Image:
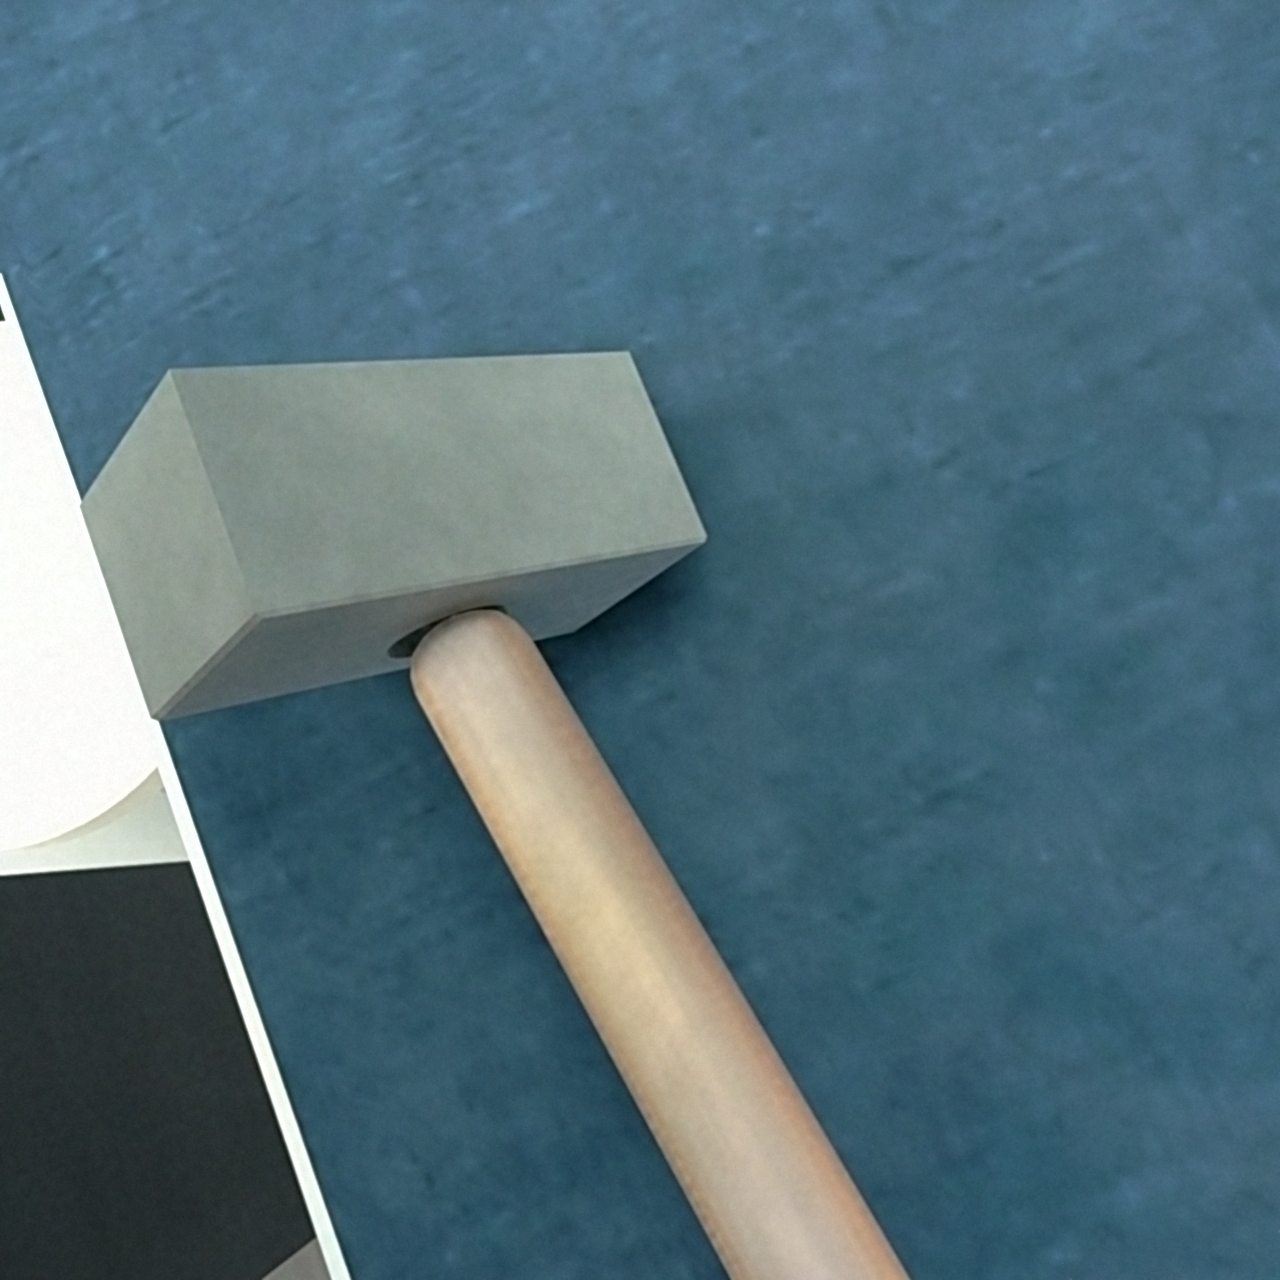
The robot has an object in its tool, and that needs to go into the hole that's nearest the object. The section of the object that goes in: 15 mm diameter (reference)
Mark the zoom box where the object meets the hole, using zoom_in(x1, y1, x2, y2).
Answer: zoom_in(120, 460, 760, 1100)
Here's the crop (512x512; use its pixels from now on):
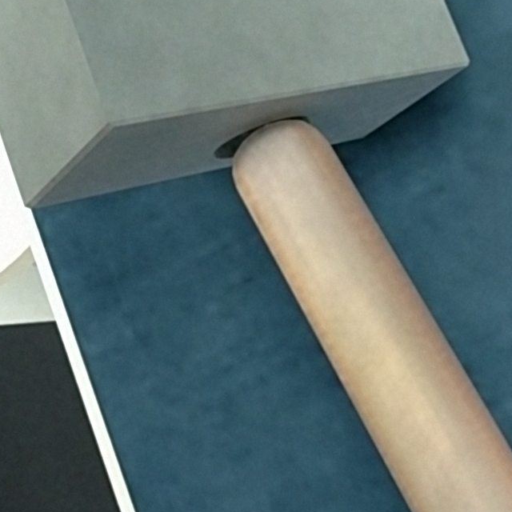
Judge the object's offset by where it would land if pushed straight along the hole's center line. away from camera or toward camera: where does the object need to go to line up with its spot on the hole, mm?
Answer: away from camera, 4 mm
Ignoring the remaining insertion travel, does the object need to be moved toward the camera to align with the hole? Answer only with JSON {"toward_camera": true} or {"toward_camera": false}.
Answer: {"toward_camera": false}
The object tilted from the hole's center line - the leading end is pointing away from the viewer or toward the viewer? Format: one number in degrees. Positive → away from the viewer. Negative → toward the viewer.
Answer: 13
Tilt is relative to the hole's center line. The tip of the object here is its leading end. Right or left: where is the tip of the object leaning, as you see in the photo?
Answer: left
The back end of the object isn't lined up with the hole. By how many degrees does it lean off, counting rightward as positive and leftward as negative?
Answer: +7°
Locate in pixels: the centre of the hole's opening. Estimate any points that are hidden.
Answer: (262, 137)
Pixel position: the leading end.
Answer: (267, 138)
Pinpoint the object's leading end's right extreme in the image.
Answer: (304, 119)
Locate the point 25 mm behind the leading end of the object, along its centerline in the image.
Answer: (345, 280)
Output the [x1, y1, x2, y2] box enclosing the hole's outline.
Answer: [213, 115, 311, 158]
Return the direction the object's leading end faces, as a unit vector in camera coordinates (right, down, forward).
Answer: [-0.48, -0.79, 0.38]
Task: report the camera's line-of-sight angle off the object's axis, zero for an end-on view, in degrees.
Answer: 64
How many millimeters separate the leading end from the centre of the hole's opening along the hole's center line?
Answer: 1 mm
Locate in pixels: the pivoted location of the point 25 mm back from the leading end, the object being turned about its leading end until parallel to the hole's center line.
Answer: (327, 297)
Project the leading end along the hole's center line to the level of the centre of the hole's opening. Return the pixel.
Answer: (264, 129)
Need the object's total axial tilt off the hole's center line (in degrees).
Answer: 15
